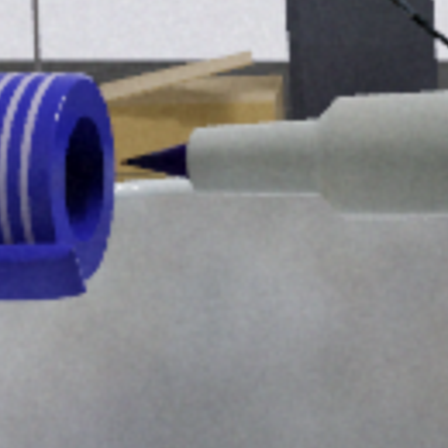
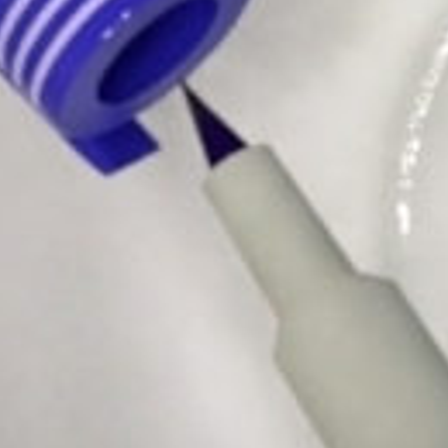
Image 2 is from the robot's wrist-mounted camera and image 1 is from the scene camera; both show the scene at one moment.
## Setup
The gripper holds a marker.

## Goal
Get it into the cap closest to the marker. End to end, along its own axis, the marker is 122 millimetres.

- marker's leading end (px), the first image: (115, 162)
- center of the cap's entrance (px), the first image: (84, 179)
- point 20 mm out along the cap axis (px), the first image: (308, 184)
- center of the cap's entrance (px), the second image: (157, 49)
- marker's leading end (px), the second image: (176, 74)
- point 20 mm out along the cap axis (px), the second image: (342, 255)
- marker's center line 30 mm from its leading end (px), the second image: (405, 431)
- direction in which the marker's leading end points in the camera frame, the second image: [-0.54, -0.81, 0.22]
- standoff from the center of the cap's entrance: 3 mm
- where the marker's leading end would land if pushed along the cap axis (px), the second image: (150, 46)
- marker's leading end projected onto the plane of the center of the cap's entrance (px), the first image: (85, 161)

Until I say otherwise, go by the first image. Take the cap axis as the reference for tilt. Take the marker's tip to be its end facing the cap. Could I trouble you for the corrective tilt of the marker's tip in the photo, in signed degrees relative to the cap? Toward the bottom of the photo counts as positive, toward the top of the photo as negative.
-2°

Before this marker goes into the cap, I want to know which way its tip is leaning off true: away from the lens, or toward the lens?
Away from the lens

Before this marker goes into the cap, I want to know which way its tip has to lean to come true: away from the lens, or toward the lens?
Toward the lens

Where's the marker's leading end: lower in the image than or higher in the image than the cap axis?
higher
